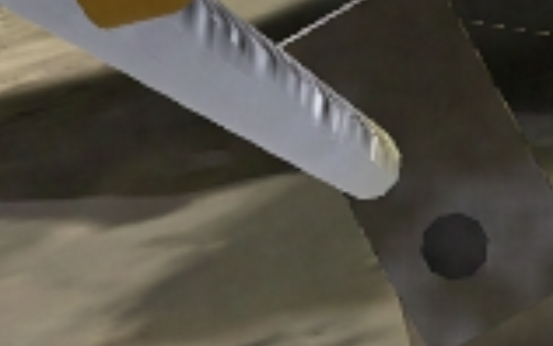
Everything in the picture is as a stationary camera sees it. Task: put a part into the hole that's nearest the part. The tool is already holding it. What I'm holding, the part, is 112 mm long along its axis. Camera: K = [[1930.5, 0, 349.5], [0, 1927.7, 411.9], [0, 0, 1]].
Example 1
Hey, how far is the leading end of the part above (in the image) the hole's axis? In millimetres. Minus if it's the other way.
2.2

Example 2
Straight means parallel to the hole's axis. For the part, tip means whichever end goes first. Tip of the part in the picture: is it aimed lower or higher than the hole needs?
higher

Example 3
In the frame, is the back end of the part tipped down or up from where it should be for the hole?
down
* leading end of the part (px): (366, 163)
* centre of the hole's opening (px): (454, 246)
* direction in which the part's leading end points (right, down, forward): [0.18, -0.01, 0.98]
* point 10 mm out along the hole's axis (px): (440, 230)

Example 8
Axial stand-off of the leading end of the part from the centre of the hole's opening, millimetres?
Unclear from nearly end-on: roughly 23 to 43 mm. A side view would help.
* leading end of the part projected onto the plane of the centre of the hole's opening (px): (424, 225)
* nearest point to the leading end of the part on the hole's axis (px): (402, 188)
